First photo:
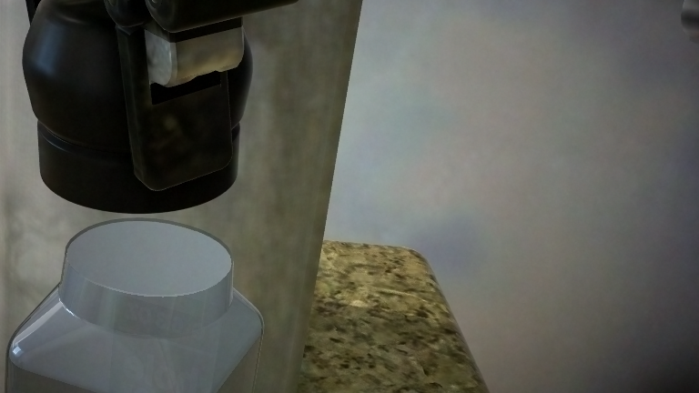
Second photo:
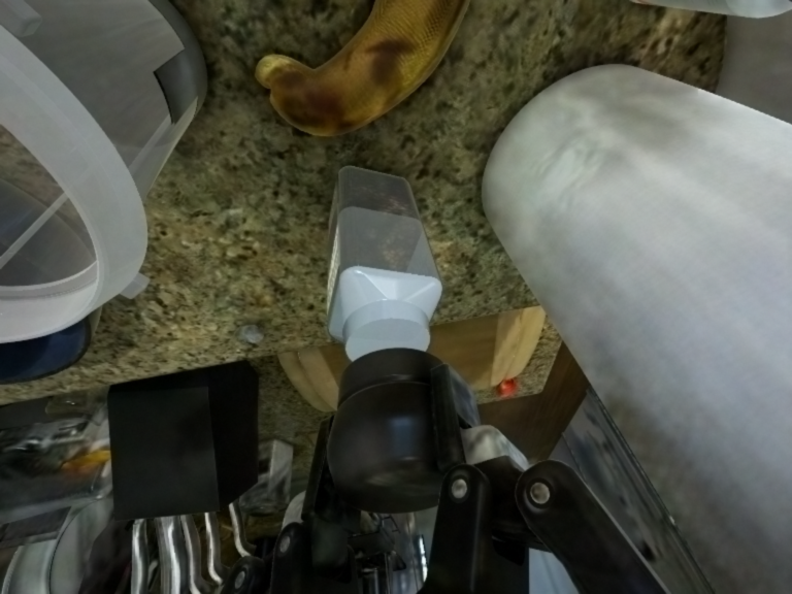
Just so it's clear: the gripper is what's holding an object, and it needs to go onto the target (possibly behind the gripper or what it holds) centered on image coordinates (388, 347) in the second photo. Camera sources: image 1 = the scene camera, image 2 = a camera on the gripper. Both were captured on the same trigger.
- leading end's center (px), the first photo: (141, 170)
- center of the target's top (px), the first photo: (151, 253)
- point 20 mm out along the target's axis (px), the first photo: (158, 181)
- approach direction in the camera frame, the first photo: [-0.16, 0.91, 0.38]
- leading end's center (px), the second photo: (395, 382)
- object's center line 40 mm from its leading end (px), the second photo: (403, 483)
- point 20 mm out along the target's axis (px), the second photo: (393, 384)
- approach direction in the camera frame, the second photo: [-0.14, -0.70, 0.70]
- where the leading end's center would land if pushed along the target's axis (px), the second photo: (389, 341)
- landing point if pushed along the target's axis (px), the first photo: (133, 250)
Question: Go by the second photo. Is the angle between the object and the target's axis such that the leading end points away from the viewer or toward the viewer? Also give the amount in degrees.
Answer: away, 4°
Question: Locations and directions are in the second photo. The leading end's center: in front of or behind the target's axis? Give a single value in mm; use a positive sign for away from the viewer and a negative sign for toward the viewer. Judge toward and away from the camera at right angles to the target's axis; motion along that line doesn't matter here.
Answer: -4.5
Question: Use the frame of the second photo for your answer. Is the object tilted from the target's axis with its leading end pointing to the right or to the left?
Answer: right
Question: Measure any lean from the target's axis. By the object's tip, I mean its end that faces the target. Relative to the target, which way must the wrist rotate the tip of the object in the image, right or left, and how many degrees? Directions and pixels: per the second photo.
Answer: Left, 3 degrees
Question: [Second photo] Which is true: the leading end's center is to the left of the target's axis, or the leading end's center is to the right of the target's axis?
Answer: right
